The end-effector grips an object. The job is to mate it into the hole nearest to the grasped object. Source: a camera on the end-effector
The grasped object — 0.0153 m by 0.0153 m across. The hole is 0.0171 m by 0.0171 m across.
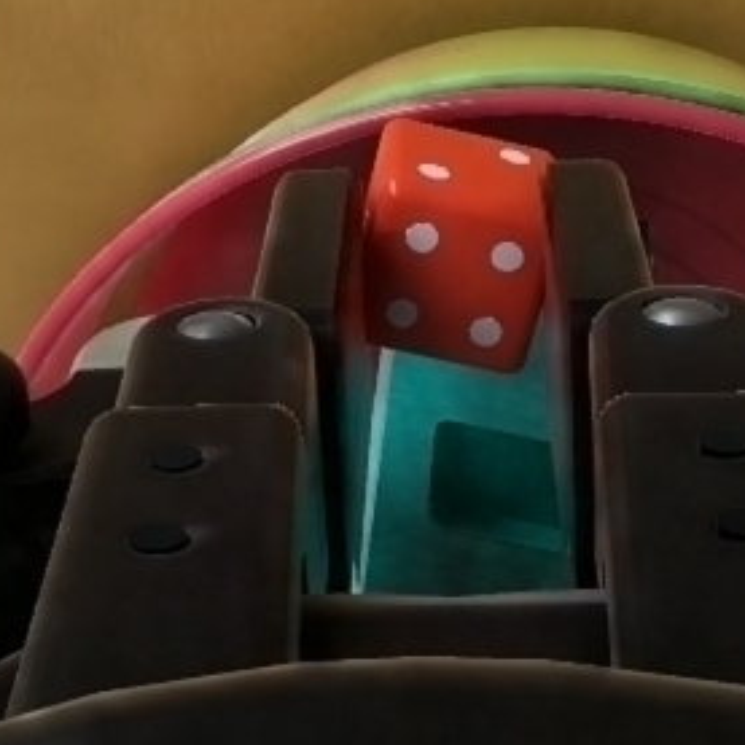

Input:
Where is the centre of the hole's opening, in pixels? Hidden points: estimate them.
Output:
(525, 488)

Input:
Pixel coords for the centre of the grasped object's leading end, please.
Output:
(431, 323)

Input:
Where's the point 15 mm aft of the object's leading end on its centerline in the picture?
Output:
(474, 166)

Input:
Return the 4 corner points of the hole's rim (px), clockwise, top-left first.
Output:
(435, 417), (618, 456), (623, 566), (426, 523)

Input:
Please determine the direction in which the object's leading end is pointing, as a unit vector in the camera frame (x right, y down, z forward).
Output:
[-0.20, 0.91, 0.37]

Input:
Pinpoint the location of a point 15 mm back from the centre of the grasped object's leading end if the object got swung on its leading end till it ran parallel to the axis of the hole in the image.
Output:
(467, 168)

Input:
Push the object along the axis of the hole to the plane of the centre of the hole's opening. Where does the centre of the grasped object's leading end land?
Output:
(395, 474)

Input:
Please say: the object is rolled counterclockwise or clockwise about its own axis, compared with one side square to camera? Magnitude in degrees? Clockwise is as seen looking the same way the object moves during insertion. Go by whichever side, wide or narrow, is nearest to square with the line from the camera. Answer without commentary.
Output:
Counterclockwise, 7.2 degrees

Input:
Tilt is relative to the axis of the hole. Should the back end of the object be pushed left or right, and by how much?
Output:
Left, 1.8°

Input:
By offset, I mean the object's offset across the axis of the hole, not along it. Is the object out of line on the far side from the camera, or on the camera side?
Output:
On the camera side, 3.3 mm.

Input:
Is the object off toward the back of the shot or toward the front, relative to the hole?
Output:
Toward the front
